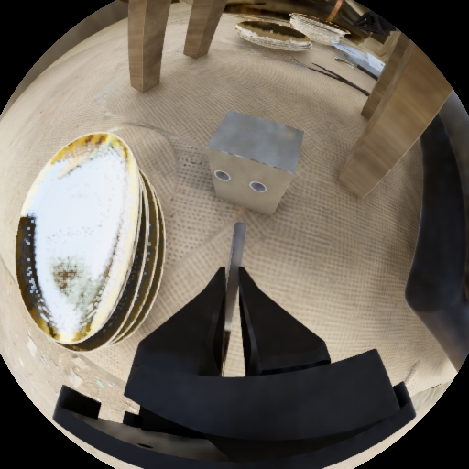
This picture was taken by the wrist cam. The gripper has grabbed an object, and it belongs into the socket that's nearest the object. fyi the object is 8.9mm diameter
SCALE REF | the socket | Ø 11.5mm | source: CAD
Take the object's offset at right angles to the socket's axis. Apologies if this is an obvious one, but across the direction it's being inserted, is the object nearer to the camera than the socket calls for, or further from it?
nearer
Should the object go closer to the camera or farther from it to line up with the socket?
Farther
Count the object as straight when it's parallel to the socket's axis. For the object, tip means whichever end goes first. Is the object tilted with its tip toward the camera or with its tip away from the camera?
It's tilted 6.6° with its tip toward the camera.
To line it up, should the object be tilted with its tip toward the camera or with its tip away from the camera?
Tilt it 6.6° with its tip away from the camera.
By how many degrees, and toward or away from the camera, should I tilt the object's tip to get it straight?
6.6 degrees, away from the camera.
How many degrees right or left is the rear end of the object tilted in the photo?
11.7° right.
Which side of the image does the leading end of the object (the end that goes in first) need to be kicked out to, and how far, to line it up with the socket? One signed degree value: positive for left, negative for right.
-11.7°
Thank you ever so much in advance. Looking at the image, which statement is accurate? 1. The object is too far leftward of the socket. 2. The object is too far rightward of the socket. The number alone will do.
1
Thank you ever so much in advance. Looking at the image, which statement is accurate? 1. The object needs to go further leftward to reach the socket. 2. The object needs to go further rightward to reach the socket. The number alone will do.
2
